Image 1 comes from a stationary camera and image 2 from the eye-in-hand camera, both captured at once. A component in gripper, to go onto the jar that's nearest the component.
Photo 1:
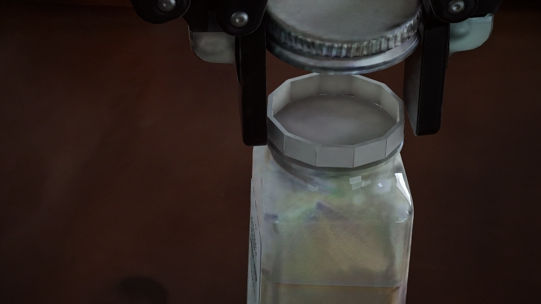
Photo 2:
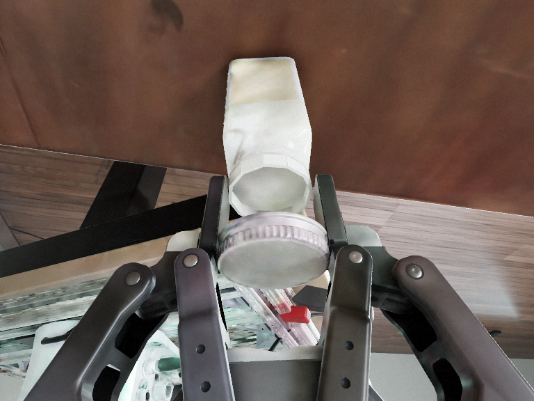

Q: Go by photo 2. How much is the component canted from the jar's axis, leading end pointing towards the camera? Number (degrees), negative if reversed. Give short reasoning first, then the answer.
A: Leading end at (272, 244)
10 mm back along its center line: (273, 267)
If it were straight, that would be at (273, 266)
The difference has a component of 1.0 px away from the camera
At about 1.39 px/mm, that's 1.0 / 1.39 = 0.7 mm
Its tail end leans asin(0.7 / 10) = 4° that way, so its leading end points towards the camera
Answer: 4
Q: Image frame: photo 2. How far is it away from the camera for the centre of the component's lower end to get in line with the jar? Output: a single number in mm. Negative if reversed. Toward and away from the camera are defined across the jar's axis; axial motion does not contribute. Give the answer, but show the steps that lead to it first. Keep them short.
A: Photo 2: leading end at (272, 244), jar at (270, 196)
Photo 1: leading end at (339, 27), jar at (335, 108)
Let g be the gap along the axis, d the offset away from photo 2's camera, and s the offset to the right in photo 2
s ≈ -0.3 mm
In photo 2 it looks 18.9 mm out along the axis: 0.72 g + 0.69 d = 18.9
In photo 1 it looks 21.5 mm out along the axis: 0.83 g - 0.54 d + 0.1 s = 21.5
Solving: g = 26.1 mm, d = 0.2 mm
Answer: -0.2
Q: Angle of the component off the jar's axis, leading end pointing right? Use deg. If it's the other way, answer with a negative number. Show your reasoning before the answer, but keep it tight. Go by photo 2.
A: Leading end at (272, 244)
10 mm back along its center line: (273, 267)
If it were straight, that would be at (273, 266)
The difference has a component of 0.2 px left
At about 2.67 px/mm, that's 0.2 / 2.67 = 0.1 mm
Its tail end leans asin(0.1 / 10) = 1° that way, so its leading end points right
Answer: 1
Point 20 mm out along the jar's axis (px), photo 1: (339, 45)
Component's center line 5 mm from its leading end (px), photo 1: (339, 11)
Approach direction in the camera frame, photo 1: [-0.02, 0.82, 0.57]
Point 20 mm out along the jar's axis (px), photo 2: (272, 231)
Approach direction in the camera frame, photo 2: [-0.04, -0.73, 0.68]
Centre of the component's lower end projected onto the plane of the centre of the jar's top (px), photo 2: (269, 196)
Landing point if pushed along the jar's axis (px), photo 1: (334, 108)
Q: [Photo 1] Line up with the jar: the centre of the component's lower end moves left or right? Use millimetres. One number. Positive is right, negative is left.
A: 0.3
